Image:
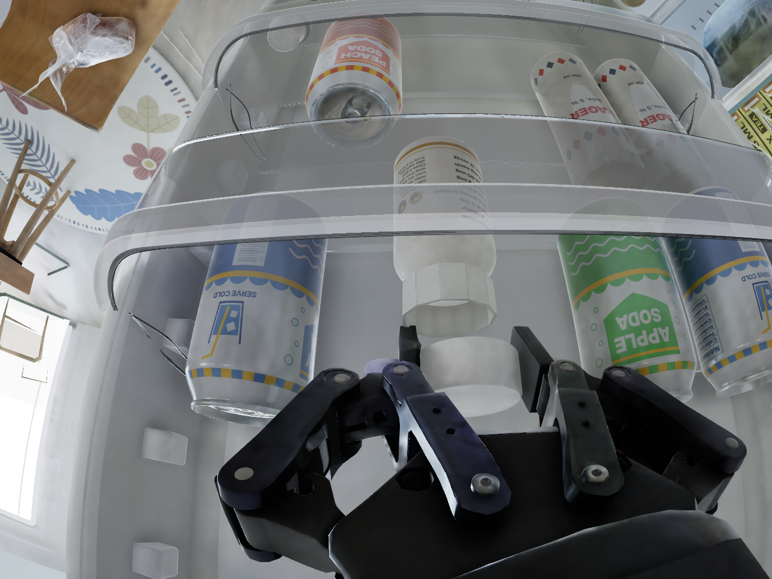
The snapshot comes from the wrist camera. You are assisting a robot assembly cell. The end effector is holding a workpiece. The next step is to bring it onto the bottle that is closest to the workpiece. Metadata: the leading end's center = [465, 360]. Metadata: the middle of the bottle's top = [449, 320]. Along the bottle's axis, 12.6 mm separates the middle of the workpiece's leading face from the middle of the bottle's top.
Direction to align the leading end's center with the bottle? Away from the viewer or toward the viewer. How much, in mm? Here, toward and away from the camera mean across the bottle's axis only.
13.8 mm toward
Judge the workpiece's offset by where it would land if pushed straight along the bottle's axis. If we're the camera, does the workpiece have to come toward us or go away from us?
toward us
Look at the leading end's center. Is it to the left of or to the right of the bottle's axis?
Right
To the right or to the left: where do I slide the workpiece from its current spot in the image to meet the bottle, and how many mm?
To the left, 5.8 mm
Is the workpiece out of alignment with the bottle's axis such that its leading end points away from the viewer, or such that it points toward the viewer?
Away
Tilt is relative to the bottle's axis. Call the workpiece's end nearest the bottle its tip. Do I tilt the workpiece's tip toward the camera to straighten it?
Yes.
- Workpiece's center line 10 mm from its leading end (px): [466, 383]
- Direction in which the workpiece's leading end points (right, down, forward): [0.03, -0.82, 0.57]
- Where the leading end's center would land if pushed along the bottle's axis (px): [463, 332]
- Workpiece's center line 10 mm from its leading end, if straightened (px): [466, 383]
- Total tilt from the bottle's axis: 6°
